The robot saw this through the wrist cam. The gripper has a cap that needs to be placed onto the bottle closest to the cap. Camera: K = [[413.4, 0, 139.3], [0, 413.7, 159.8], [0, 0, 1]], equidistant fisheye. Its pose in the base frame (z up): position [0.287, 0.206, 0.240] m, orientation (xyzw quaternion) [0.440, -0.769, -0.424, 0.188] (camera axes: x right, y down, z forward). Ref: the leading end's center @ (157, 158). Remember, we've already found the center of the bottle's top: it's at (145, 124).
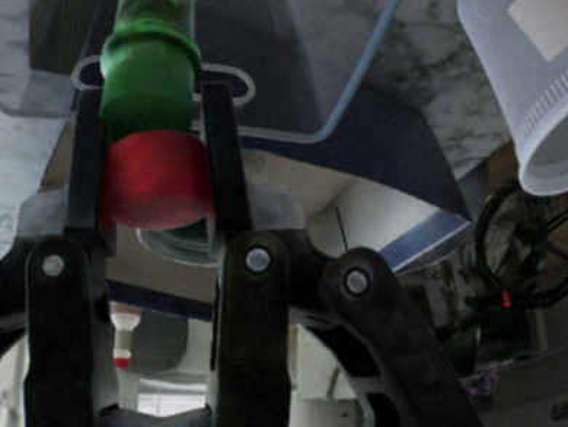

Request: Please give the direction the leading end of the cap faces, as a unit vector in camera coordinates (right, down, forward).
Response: [-0.01, -0.86, 0.50]

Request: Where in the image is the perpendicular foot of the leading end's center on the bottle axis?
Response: (143, 136)

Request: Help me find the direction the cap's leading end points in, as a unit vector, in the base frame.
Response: [0.12, 0.04, -0.99]

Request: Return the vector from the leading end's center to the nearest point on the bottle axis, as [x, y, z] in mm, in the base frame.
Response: [8.3, -1.5, 0.0]

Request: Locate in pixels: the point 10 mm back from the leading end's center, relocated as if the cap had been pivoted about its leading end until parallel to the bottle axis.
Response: (154, 194)

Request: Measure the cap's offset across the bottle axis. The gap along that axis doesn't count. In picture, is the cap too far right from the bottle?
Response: Yes

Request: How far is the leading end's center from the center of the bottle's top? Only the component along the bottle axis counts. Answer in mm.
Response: 3 mm

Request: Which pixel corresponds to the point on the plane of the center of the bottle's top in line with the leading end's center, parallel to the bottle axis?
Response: (158, 146)

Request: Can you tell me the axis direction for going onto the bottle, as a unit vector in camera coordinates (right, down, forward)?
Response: [0.08, -0.82, 0.57]

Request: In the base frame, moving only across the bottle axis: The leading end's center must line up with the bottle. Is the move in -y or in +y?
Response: -y

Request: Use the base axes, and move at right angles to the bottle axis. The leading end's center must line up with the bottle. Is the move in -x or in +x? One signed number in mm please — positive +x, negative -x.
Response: 8

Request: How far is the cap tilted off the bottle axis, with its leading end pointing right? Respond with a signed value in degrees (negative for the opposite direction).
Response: -6

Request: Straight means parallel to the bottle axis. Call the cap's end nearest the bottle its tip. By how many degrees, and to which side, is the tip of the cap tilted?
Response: 6° to the left

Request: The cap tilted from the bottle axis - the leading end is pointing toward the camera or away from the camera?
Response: toward

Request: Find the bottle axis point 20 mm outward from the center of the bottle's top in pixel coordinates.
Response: (137, 202)

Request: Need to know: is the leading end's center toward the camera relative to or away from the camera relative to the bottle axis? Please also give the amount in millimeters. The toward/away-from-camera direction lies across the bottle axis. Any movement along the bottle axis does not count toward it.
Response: 8 mm away

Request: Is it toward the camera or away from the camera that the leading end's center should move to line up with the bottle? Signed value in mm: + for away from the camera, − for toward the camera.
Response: -8
